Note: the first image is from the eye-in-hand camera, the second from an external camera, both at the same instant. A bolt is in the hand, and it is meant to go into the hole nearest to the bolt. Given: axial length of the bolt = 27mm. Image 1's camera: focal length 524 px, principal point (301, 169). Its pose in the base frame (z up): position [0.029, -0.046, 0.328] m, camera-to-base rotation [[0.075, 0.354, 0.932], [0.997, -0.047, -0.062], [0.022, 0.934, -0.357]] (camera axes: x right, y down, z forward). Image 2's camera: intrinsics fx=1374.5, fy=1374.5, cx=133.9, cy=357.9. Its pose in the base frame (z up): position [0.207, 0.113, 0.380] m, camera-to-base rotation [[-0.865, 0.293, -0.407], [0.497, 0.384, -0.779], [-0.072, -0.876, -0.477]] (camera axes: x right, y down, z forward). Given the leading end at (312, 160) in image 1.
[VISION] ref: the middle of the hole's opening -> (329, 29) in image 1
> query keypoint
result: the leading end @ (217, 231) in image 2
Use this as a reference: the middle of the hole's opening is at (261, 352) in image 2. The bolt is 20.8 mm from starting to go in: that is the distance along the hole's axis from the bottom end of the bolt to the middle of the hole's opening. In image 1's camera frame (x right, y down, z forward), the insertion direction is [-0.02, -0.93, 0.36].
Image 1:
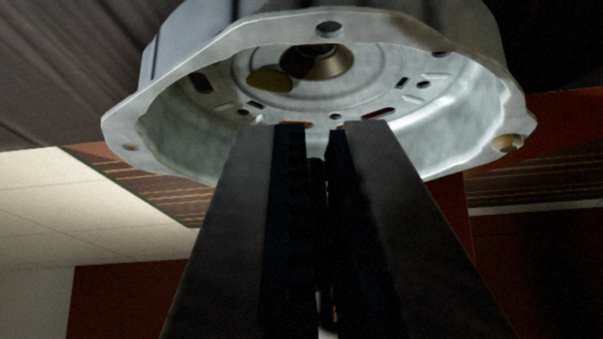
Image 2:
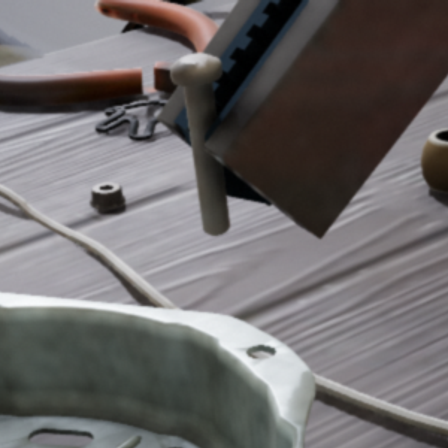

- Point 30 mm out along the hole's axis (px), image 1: (338, 205)
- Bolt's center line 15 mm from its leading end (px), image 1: (317, 255)
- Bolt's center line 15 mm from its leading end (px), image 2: (205, 140)
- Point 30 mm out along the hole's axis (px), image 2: (255, 173)
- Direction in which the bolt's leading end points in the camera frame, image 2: [0.15, 0.84, 0.53]
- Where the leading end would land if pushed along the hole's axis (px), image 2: (222, 352)
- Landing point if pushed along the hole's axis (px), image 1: (308, 48)
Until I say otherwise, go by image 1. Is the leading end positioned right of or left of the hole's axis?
Left
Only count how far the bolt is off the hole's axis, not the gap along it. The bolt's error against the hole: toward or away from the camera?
Away
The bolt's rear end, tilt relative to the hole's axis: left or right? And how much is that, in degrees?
Right, 1°
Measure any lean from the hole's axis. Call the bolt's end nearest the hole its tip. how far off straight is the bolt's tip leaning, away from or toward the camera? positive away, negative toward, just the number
-5°
